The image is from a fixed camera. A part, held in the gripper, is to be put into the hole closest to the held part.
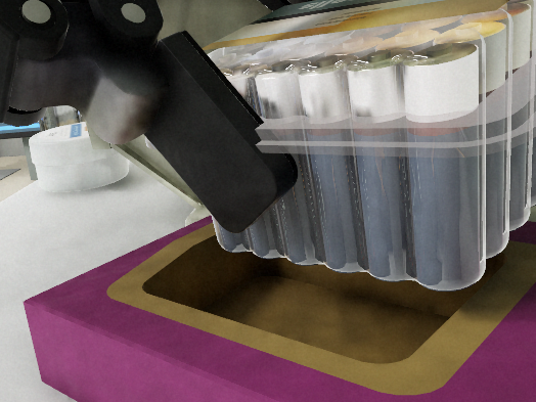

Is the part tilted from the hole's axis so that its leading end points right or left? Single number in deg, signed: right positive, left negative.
+7
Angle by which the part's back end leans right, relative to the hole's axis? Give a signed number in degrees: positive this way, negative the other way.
-7
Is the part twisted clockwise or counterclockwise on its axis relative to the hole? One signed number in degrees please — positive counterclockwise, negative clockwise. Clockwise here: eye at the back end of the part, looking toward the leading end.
-1
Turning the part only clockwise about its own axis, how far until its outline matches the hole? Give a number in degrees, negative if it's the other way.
-1
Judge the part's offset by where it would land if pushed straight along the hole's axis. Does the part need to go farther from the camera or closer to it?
Closer to the camera, by 9.6 mm.
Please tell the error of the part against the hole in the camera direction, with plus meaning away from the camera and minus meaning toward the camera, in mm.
+9.6 mm
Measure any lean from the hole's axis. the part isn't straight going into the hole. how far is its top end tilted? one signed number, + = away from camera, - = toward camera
-8°
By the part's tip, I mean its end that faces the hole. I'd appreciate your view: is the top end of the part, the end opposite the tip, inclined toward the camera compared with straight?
Yes
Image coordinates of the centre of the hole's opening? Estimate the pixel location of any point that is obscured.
(307, 268)
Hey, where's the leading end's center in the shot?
(371, 210)
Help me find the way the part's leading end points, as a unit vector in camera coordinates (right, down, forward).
[0.28, 0.83, 0.49]
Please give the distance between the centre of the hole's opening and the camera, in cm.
14.6 cm
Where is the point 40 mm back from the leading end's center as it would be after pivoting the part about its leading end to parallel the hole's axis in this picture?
(377, 26)
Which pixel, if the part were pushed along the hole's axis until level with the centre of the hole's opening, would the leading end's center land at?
(369, 252)
